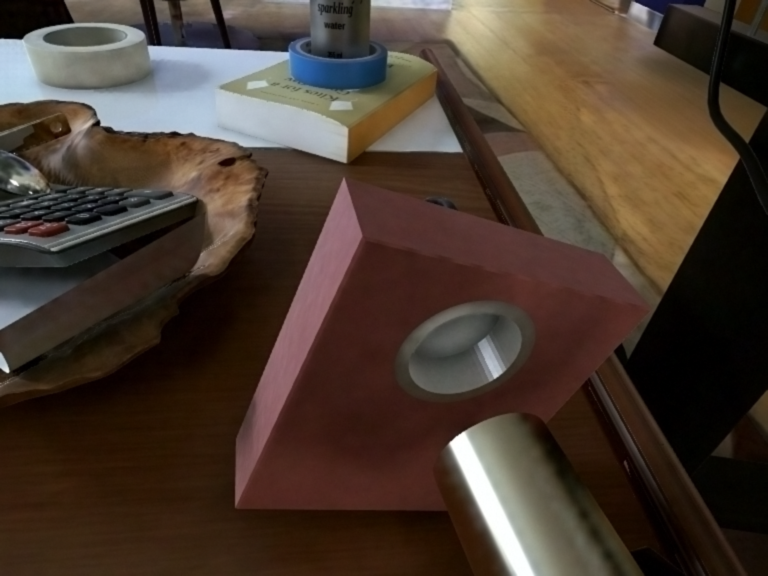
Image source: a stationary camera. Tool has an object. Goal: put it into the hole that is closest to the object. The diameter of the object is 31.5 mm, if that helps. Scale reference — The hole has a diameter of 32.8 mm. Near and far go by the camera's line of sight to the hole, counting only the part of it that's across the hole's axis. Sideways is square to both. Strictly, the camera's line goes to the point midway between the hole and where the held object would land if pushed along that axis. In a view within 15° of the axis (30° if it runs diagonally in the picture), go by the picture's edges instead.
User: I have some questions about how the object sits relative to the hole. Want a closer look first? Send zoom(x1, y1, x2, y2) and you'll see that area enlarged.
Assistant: zoom(280, 136, 720, 576)
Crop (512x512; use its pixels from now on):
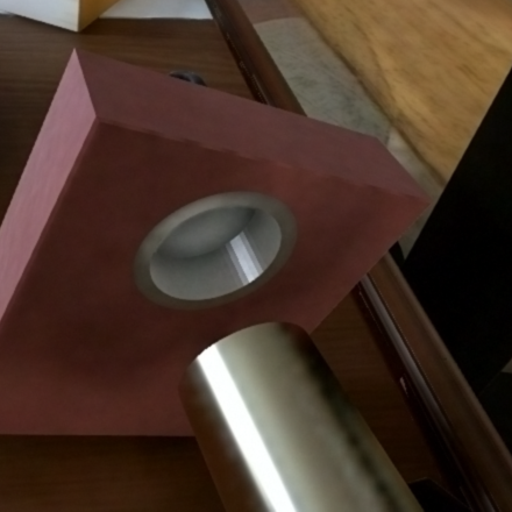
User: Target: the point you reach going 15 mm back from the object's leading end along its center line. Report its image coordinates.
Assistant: (278, 432)
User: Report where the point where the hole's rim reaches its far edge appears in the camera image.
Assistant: (231, 292)
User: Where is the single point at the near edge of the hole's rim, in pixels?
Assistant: (198, 213)
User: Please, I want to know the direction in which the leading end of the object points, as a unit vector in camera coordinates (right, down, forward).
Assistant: [-0.29, -0.60, 0.74]
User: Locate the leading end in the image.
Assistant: (244, 369)
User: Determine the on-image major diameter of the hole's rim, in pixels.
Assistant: 137
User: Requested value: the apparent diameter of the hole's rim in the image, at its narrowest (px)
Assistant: 85
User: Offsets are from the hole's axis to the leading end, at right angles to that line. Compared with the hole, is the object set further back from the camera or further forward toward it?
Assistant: Further back
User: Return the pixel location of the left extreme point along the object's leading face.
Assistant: (180, 401)
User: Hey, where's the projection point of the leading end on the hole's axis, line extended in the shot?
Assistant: (254, 342)
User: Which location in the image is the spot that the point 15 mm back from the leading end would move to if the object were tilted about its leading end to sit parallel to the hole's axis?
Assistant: (271, 434)
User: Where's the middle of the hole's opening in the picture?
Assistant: (216, 255)
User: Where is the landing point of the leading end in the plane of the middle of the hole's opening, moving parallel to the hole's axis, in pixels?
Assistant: (209, 283)
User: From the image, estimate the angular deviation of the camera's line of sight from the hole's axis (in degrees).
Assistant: 52
